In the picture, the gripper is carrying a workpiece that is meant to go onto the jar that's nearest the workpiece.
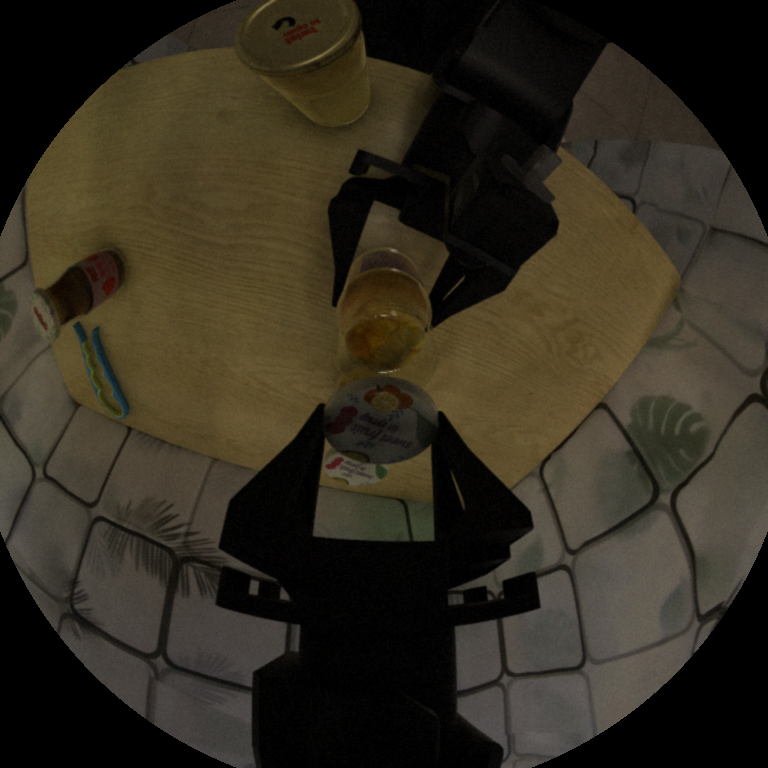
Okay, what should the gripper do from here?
Shift the workpiece 3 mm right and 27 mm towards the camera. Then guide it straight on.
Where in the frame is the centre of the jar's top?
(385, 362)
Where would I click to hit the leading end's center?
(380, 420)
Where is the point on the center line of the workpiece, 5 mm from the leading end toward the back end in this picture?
(380, 427)
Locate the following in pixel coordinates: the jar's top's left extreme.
(331, 363)
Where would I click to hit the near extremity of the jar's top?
(384, 312)
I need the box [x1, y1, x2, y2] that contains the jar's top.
[331, 312, 439, 401]
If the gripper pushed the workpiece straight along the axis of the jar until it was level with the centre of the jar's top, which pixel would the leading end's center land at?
(380, 402)
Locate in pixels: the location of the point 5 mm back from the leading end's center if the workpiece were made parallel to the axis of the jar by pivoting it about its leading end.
(380, 427)
